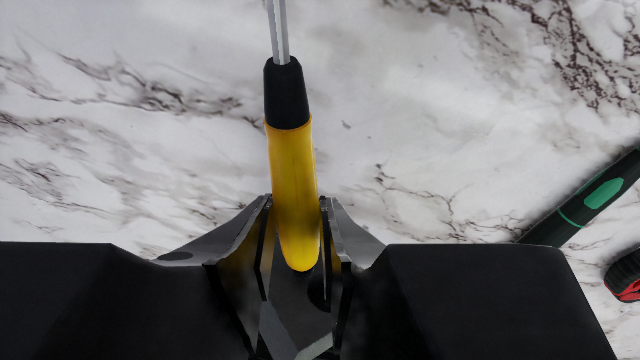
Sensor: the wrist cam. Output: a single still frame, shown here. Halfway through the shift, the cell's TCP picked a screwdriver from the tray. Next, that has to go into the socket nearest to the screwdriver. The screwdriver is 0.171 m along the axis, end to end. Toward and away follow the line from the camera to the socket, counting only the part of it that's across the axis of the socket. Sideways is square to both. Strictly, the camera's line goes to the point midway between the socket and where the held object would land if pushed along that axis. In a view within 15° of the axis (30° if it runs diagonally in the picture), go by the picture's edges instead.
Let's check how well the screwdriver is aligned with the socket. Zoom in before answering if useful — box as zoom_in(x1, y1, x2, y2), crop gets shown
zoom_in(250, 190, 400, 340)
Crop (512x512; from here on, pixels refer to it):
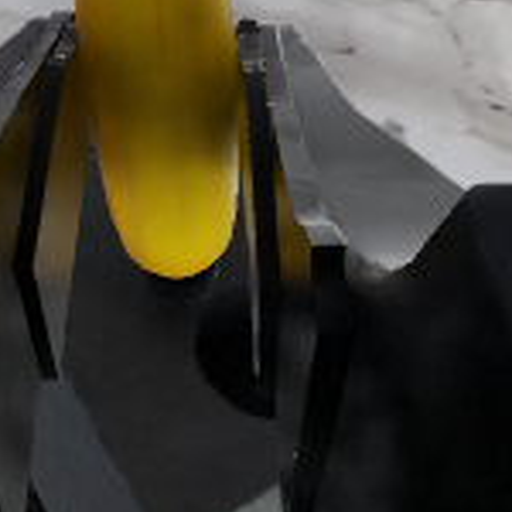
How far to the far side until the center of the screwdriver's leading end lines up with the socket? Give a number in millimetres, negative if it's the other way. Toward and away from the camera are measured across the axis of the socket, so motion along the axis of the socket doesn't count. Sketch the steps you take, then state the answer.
Leading end at [182, 280], socket at [264, 347]
Gap along the axis ≈ 3.2 mm
Pushed straight in, it lands at [177, 290]
Its miss has a component of 8.4 px to the far side
Scale that way ≈ 5.28 px/mm
Offset = 8.4 / 5.28 = 1.6 mm
So: -1.6
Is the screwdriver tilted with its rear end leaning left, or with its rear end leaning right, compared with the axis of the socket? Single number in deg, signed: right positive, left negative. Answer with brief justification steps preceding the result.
Leading end at [182, 280]
50 mm back along its center line: [162, 89]
If it were straight, that would be at [268, 85]
The difference has a component of 88.8 px left
At about 7.41 px/mm, that's 88.8 / 7.41 = 12.0 mm
Its rear end leans asin(12.0 / 50) = 14° that way, so its leading end points right
So: -14
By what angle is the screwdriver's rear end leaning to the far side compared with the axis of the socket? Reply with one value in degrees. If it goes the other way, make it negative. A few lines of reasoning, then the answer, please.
Leading end at [182, 280]
50 mm back along its center line: [162, 89]
If it were straight, that would be at [268, 85]
The difference has a component of 41.9 px to the near side
At about 5.48 px/mm, that's 41.9 / 5.48 = 7.6 mm
Its rear end leans asin(7.6 / 50) = 9° that way, so its leading end points to the far side
So: -9
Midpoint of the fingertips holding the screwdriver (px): [160, 20]
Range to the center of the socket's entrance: 19.0 cm
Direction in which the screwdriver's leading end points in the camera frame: [0.02, 0.71, 0.70]
